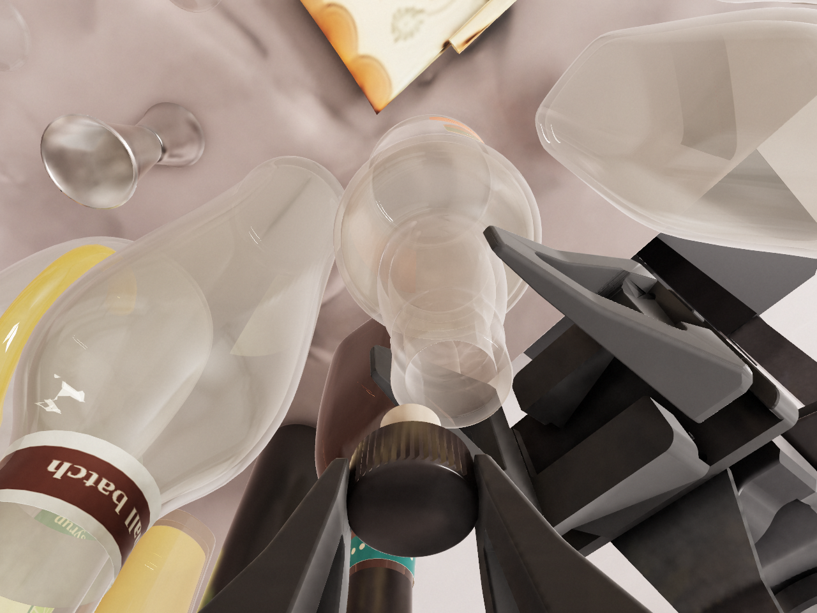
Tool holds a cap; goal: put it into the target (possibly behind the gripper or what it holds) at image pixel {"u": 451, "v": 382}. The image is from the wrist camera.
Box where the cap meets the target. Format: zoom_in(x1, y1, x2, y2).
zoom_in(350, 280, 620, 550)
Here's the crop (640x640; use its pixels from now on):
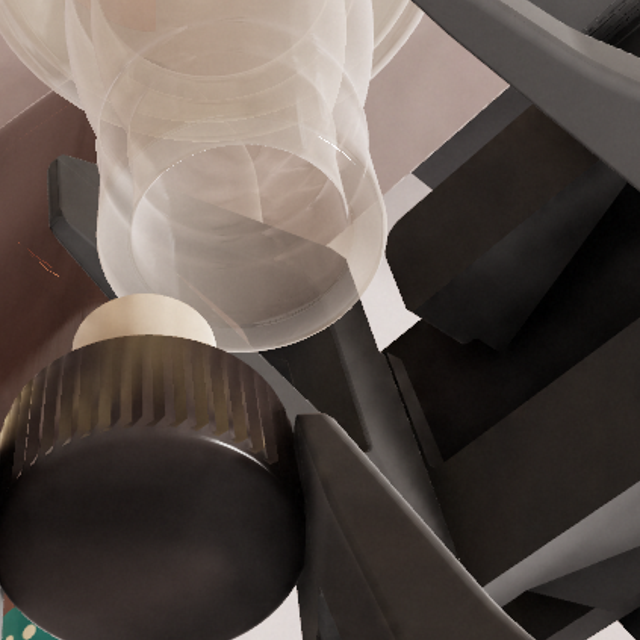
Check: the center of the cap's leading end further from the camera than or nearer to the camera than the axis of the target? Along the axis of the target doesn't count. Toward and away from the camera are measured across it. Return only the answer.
Further
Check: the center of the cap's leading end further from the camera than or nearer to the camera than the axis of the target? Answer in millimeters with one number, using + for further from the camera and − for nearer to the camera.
12
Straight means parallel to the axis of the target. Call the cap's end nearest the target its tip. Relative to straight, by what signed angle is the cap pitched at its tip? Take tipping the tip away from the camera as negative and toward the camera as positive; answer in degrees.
-1.8°
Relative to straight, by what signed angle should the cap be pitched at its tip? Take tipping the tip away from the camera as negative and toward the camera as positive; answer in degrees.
+1.8°
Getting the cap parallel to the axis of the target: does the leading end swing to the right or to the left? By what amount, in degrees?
1.6° right
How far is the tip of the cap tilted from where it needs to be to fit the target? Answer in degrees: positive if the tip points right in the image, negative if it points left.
-1.6°
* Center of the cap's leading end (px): (144, 346)
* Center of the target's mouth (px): (241, 242)
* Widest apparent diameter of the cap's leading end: 143 px
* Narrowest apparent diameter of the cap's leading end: 113 px
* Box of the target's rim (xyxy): [131, 148, 353, 329]
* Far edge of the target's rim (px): (243, 330)
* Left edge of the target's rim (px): (130, 246)
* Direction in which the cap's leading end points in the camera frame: [-0.01, -0.43, 0.90]
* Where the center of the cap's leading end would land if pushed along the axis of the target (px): (144, 340)
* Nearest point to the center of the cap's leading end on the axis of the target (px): (242, 248)
